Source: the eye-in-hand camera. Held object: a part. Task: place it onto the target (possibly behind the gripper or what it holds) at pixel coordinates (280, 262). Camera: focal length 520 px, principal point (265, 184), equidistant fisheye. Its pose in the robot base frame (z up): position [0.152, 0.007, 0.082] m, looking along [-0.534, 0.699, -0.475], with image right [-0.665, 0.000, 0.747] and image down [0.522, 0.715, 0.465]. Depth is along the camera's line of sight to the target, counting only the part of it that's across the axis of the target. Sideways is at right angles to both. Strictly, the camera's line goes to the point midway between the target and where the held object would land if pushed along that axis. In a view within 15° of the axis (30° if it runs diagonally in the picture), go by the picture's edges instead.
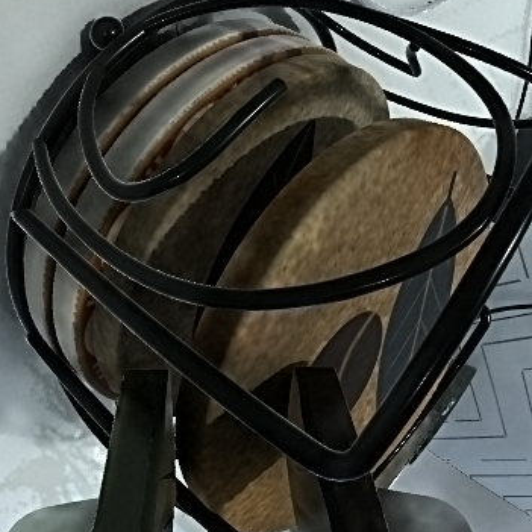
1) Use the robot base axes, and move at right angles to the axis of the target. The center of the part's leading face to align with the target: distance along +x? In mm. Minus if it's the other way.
-4.3
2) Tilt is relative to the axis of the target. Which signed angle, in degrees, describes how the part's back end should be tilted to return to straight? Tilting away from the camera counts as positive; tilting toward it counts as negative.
+16°
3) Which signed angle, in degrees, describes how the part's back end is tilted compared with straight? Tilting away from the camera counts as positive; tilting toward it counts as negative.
-16°
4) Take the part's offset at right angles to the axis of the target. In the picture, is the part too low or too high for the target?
It's too low in the picture.
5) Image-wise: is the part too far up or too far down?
Too far down
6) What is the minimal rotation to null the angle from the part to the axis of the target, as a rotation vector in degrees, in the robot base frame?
[-16, -3, 0]
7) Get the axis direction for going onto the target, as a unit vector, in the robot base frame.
[0.00, 0.00, -1.00]
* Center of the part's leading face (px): (356, 337)
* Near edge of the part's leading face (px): (225, 262)
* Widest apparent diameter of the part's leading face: 442 px
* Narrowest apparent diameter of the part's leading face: 221 px
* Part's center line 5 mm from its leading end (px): (374, 346)
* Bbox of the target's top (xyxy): [117, 67, 391, 420]
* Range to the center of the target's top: 12.6 cm
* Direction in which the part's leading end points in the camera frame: [-0.68, -0.27, 0.68]
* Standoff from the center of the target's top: 26.1 mm
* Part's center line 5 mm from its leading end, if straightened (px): (375, 349)
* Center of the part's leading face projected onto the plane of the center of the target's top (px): (268, 275)
